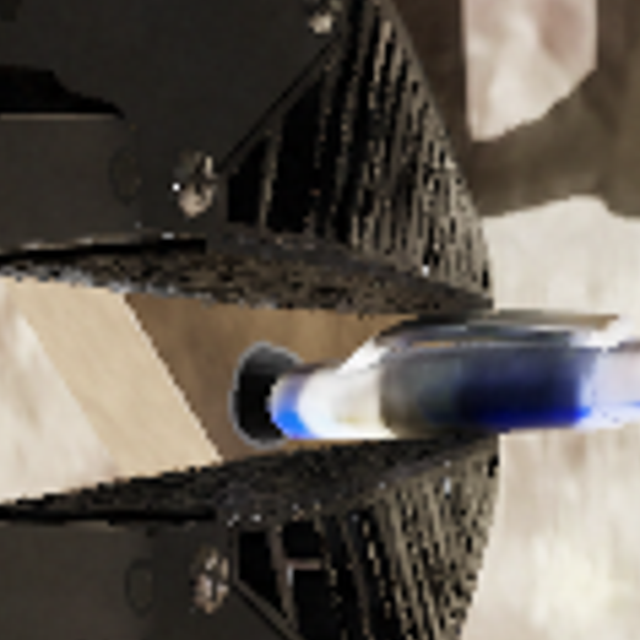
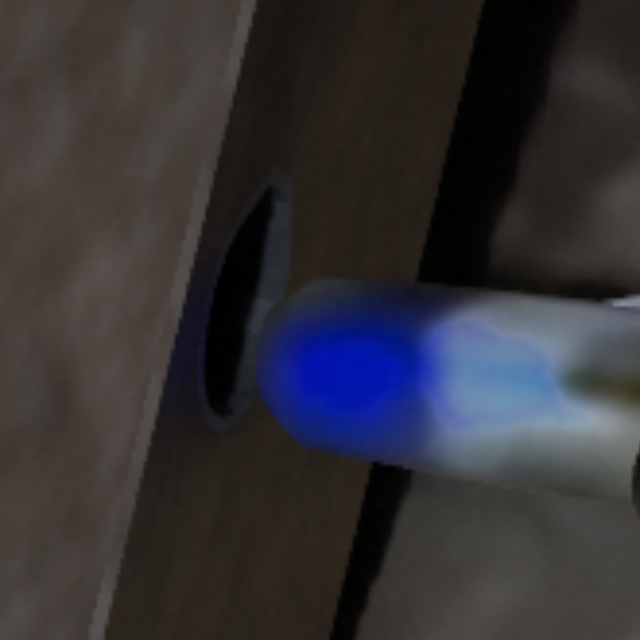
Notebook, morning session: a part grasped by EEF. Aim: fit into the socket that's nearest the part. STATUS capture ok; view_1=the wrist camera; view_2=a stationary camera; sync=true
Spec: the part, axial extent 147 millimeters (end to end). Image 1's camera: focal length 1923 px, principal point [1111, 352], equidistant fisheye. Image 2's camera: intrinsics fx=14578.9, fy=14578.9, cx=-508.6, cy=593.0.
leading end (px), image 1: [294, 399]
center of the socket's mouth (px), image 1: [271, 397]
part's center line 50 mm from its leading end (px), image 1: [560, 385]
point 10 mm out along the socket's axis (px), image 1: [324, 395]
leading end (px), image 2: [277, 356]
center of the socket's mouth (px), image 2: [245, 310]
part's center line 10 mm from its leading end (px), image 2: [482, 386]
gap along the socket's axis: 1.5 mm
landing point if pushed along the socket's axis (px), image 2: [245, 348]
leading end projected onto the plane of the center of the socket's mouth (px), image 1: [286, 400]
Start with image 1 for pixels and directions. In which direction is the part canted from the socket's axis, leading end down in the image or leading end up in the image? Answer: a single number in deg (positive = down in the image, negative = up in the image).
0
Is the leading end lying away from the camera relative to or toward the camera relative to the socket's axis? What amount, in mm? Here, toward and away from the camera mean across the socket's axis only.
away, 2.3 mm
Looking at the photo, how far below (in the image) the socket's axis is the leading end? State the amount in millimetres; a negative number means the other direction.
0.4
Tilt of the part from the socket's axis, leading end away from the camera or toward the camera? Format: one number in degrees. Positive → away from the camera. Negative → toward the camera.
7
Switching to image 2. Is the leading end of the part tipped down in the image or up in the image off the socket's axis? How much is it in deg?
down, 5°
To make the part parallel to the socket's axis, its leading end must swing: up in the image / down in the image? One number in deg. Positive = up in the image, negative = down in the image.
5
